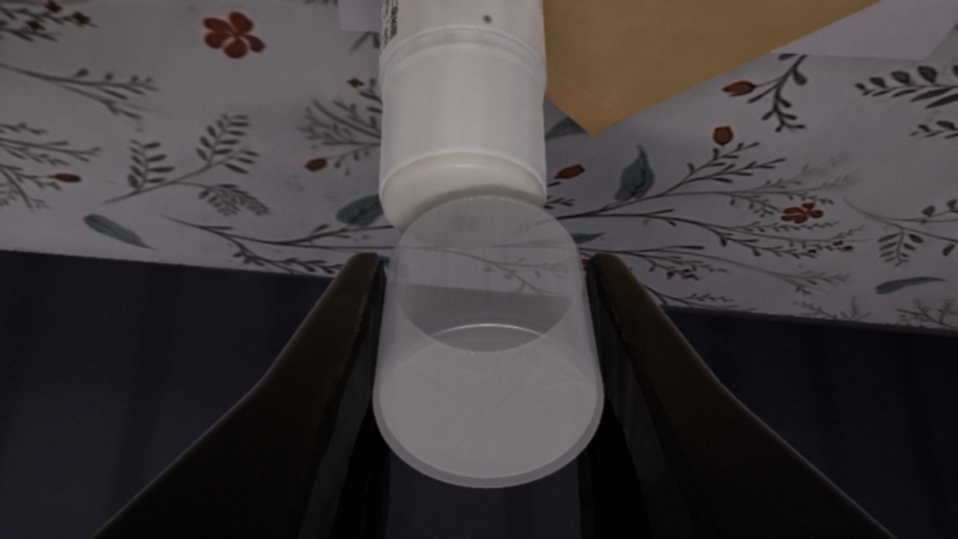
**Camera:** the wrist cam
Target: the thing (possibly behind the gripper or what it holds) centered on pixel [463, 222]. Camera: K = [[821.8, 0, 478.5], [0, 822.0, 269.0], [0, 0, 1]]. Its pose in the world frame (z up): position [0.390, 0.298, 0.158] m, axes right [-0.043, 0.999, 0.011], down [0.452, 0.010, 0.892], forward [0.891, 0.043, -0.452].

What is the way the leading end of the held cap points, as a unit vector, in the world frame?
[0.49, 0.02, -0.87]

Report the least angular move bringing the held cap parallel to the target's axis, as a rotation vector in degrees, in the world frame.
[-1, 29, 0]

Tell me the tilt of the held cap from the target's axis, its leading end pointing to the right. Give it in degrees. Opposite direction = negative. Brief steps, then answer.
Leading end at (485, 279)
20 mm back along its center line: (487, 379)
If it were straight, that would be at (487, 426)
The difference has a component of 0.7 px to the left
At about 8.5 px/mm, that's 0.7 / 8.5 = 0.1 mm
Its back end leans asin(0.1 / 20) = 0° that way
=> 0

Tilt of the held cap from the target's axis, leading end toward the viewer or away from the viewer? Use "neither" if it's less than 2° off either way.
Away

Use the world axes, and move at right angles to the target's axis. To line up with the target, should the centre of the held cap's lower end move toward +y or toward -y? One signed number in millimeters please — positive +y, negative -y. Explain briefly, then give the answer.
Move to the right ≈ -3.0 mm, along [-0.04, 1.00, 0.00]
Move away from the viewer ≈ -0.4 mm, along [1.00, 0.04, 0.00]
y: -3.0 × 1.0 + -0.4 × 0.04 = -3.0 mm
=> -3.0

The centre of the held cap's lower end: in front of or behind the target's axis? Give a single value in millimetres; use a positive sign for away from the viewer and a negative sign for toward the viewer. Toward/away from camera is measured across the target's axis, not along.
+0.4

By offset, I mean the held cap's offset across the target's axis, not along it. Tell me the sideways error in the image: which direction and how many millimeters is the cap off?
Right, 3.0 mm
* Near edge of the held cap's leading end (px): (485, 193)
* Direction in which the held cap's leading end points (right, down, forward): [-0.01, -0.56, 0.83]
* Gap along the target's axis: 8.6 mm
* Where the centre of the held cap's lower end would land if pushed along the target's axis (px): (484, 223)
